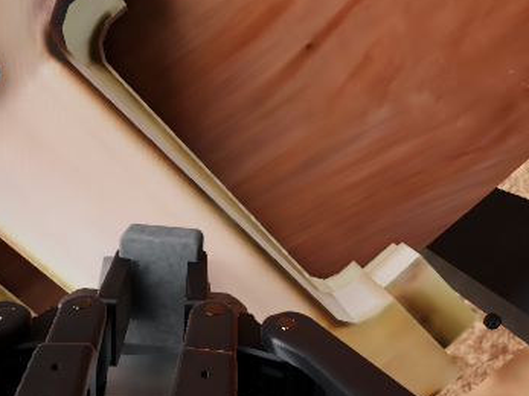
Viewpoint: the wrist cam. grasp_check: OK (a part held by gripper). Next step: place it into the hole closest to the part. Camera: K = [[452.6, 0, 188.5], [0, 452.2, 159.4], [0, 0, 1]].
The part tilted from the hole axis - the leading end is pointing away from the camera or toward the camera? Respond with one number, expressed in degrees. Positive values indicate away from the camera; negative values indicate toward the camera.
1

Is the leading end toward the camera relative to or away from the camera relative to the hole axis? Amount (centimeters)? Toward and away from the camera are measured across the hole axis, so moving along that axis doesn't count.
away, 0.05 cm

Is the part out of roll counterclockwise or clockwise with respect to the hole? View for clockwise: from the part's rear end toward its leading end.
clockwise

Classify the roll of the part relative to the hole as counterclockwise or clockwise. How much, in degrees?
clockwise, 13°

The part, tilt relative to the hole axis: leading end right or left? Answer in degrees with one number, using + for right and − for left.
0

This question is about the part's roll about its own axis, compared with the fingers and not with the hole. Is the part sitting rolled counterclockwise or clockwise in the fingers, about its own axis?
clockwise

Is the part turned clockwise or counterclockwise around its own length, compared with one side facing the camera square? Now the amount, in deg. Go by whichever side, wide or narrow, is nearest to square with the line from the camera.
clockwise, 10°
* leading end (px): (160,338)
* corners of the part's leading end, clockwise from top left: (128,325), (198,333), (195,353), (119,344)
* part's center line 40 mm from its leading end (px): (162,236)
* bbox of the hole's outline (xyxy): [118, 330, 202, 355]
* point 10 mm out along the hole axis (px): (160,317)
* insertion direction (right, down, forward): [-0.03, 0.98, 0.22]
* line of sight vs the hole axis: 56°
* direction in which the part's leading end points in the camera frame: [-0.03, 0.97, 0.23]
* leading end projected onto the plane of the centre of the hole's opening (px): (159,341)
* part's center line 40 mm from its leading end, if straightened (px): (161,235)
